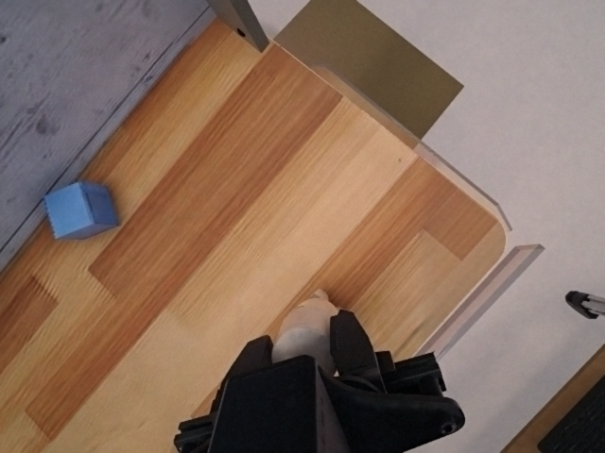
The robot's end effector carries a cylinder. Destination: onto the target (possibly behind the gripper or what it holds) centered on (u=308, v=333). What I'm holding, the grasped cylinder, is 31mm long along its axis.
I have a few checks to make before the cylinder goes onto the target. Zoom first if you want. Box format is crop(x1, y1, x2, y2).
crop(230, 260, 350, 380)
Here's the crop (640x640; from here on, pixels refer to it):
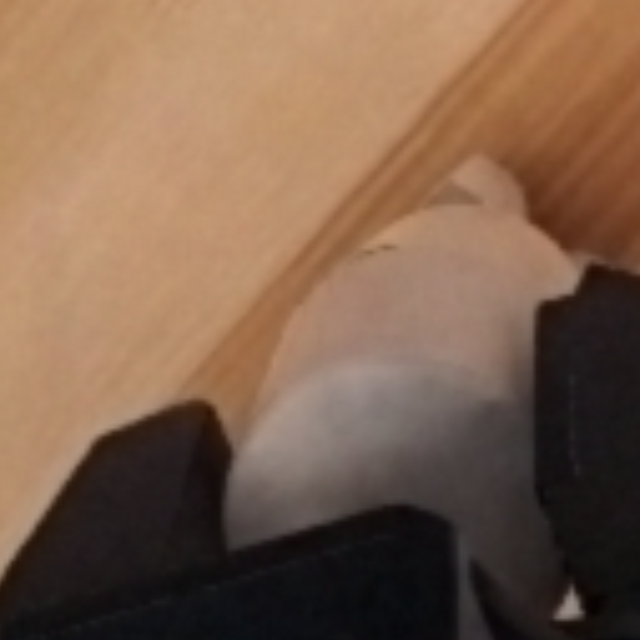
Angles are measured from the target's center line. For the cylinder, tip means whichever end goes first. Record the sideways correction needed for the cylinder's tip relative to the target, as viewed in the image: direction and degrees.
Right, 4°
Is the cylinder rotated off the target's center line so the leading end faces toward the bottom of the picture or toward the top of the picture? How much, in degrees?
Up, 9°
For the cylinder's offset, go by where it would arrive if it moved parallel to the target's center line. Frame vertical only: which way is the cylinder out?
Toward the top
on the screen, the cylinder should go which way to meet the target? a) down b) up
a
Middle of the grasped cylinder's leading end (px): (429, 391)
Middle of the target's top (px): (421, 392)
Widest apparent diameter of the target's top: 306 px
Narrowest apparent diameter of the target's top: 295 px
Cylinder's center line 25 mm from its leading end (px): (406, 500)
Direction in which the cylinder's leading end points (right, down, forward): [0.09, -0.12, 0.99]
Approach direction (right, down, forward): [0.17, 0.04, 0.99]
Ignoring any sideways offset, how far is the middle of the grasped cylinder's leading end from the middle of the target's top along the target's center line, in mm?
Hard to tell when looking along the axis: probably 0 to 19 mm. A side view would help.
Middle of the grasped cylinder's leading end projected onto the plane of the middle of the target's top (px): (438, 379)
